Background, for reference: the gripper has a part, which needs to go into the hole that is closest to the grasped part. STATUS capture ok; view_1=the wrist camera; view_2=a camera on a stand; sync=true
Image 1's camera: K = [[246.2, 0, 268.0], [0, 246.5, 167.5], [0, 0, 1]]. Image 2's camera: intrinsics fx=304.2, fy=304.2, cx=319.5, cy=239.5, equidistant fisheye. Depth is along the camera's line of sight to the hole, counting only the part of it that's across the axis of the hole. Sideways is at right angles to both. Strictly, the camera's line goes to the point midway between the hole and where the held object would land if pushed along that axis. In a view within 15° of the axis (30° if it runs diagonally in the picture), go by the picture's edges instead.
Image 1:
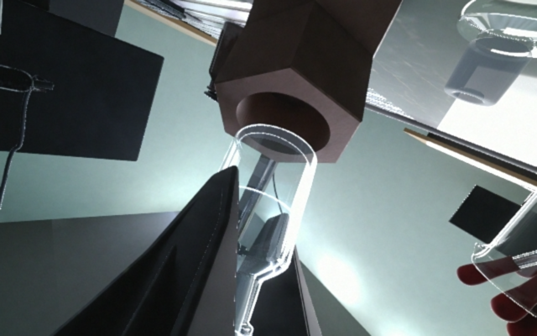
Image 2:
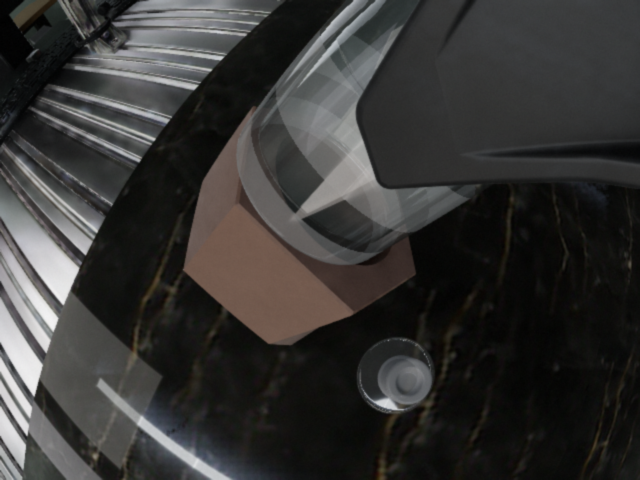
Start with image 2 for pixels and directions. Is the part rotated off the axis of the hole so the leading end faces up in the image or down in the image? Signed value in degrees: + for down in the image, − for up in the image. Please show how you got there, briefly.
Leading end at (312,186)
10 mm back along its center line: (339,162)
If it were straight, that would be at (339,163)
The difference has a component of 0.9 px up in the image
At about 4.39 px/mm, that's 0.9 / 4.39 = 0.2 mm
Its tail end leans asin(0.2 / 10) = 1° that way, so its leading end points down in the image
Answer: 1

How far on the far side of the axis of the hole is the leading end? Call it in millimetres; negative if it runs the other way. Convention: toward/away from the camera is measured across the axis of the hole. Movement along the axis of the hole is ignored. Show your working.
Image 2: leading end at (312,186), hole at (342,192)
Image 1: leading end at (276,149), hole at (281,128)
Let g be the gap along the axis, d the offset away from image 2's camera, and s the offset downward in image 2
s ≈ -6.2 mm
In image 2 it looks -4.7 mm out along the axis: 0.85 g + 0.53 d + 0.02 s = -4.7
In image 1 it looks 11.1 mm out along the axis: 0.82 g - 0.5 d - 0.27 s = 11.1
Solving: g = 3.2 mm, d = -13.7 mm
Answer: -13.7
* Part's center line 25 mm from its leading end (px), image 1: (260,192)
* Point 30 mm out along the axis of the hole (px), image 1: (262,185)
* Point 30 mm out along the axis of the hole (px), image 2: (424,130)
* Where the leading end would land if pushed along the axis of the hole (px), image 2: (305,193)
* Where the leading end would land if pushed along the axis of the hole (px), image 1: (277,144)
